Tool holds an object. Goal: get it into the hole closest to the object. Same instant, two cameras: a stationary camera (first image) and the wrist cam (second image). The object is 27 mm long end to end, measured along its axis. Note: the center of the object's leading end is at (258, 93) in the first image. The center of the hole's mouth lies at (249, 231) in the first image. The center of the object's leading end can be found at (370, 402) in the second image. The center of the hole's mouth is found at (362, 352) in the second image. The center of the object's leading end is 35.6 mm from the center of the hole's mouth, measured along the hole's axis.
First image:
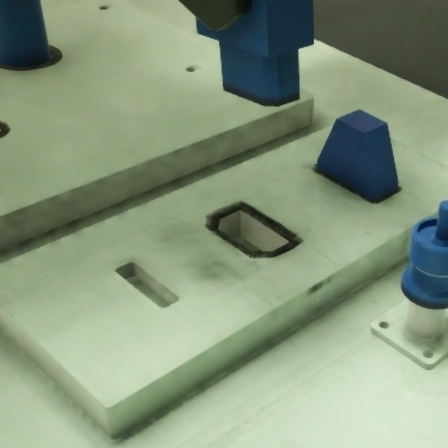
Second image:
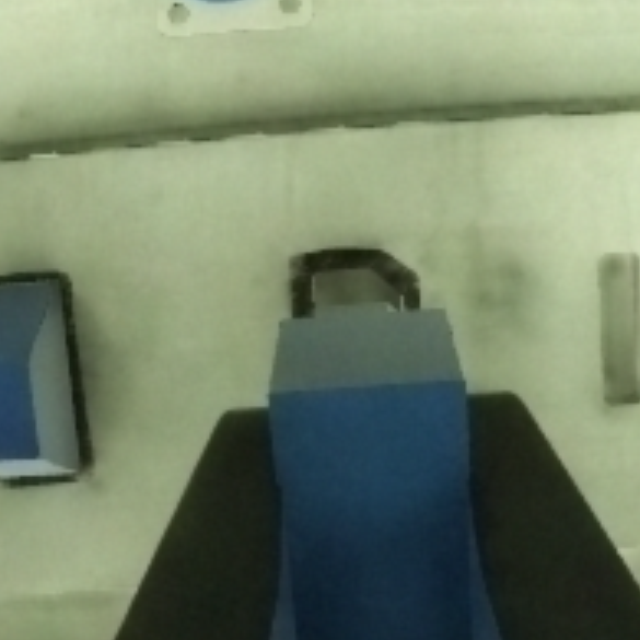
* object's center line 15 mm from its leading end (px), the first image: (253, 17)
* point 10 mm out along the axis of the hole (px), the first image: (249, 195)
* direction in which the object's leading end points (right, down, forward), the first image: [-0.03, 0.83, 0.56]
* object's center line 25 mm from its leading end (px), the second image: (377, 535)
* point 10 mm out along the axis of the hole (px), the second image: (365, 371)
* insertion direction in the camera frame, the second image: [-0.05, -0.23, 0.97]
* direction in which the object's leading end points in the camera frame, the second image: [-0.04, -0.33, 0.94]
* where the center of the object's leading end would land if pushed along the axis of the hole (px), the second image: (359, 326)
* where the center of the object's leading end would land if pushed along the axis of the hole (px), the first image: (258, 236)

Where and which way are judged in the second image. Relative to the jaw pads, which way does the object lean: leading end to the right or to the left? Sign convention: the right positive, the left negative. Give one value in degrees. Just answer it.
0

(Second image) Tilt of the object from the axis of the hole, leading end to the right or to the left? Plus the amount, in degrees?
right, 1°

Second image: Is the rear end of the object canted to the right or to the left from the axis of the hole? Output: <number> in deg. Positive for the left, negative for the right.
1

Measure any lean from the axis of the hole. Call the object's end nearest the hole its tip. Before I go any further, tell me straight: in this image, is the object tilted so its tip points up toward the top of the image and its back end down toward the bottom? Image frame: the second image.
Yes

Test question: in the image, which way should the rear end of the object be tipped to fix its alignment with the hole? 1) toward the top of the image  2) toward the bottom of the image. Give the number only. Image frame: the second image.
1
